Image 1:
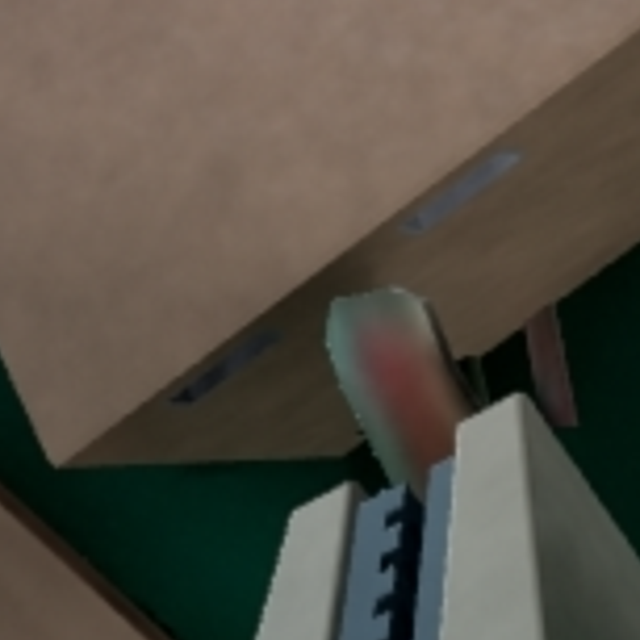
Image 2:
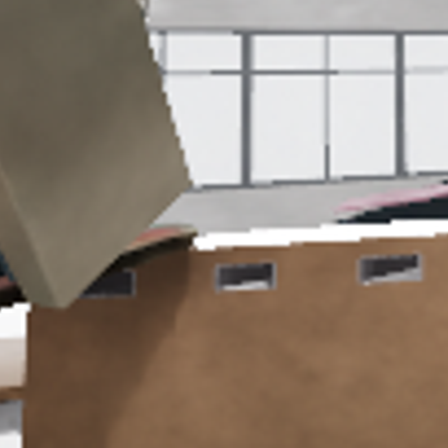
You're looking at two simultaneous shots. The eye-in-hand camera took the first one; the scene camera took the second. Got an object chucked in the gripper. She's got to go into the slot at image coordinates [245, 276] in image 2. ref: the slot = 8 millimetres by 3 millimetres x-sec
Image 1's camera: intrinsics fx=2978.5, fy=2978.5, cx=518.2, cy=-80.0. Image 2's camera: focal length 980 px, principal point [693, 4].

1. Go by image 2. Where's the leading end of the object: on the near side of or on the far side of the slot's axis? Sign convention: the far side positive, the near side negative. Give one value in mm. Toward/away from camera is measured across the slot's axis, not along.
6
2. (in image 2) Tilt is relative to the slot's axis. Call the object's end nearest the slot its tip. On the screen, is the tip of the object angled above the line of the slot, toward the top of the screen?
Yes
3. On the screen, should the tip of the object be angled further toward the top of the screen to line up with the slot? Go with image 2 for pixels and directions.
No
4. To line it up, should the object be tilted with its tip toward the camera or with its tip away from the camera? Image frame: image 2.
Tilt it 3° with its tip away from the camera.
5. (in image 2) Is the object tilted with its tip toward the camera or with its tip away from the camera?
It's tilted 3° with its tip toward the camera.
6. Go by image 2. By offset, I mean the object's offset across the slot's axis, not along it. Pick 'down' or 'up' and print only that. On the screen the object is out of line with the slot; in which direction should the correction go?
down
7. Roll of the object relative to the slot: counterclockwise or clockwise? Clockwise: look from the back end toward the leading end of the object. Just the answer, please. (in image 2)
Clockwise
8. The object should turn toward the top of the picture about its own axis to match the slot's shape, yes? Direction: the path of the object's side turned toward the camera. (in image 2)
Yes
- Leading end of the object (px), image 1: [353, 290]
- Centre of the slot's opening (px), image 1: [461, 192]
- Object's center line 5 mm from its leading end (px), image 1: [394, 363]
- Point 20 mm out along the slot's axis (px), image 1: [616, 479]
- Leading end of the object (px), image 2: [187, 231]
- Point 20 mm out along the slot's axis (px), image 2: [142, 297]
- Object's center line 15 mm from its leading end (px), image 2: [100, 258]
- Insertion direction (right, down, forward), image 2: [0.13, 0.16, 0.98]
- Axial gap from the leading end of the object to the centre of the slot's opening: 3 mm
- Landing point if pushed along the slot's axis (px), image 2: [202, 229]
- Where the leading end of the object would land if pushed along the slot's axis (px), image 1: [329, 243]
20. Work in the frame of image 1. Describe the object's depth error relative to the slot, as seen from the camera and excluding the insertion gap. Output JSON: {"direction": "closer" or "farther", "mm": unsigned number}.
{"direction": "closer", "mm": 3}
